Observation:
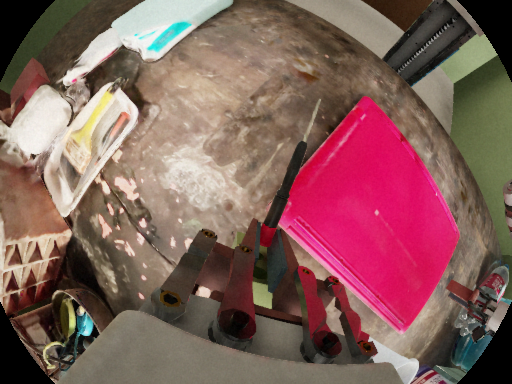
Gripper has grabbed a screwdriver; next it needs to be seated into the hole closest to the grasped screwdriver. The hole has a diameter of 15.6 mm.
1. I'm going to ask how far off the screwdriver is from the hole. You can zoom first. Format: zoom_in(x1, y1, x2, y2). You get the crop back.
zoom_in(210, 200, 310, 300)
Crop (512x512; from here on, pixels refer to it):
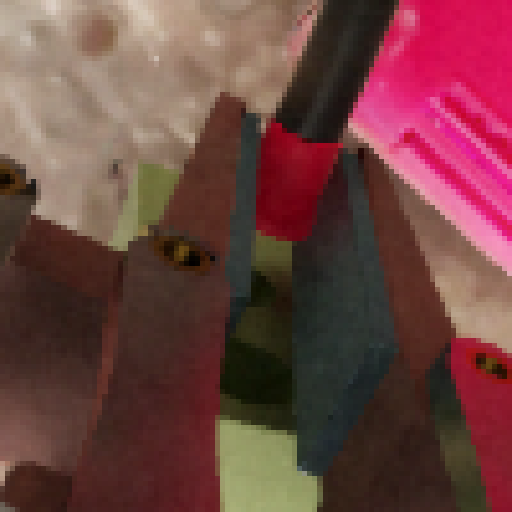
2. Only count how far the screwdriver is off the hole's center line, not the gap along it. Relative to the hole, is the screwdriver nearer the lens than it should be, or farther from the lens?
Farther
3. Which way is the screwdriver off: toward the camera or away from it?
Away from the camera, 3.0 mm.
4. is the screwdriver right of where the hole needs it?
yes
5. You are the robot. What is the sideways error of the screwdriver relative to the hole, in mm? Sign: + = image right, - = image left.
+1.6 mm
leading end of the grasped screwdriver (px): (267, 218)
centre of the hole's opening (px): (230, 279)
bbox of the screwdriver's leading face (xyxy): [223, 195, 311, 242]
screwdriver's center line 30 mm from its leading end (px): (343, 44)
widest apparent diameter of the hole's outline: 100 px
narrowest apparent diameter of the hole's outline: 42 px
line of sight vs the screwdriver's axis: 70°
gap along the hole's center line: 10.8 mm
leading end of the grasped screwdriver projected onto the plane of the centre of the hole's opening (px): (243, 276)
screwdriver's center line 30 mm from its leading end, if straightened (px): (339, 42)
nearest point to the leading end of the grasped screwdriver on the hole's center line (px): (255, 221)
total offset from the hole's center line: 3.4 mm
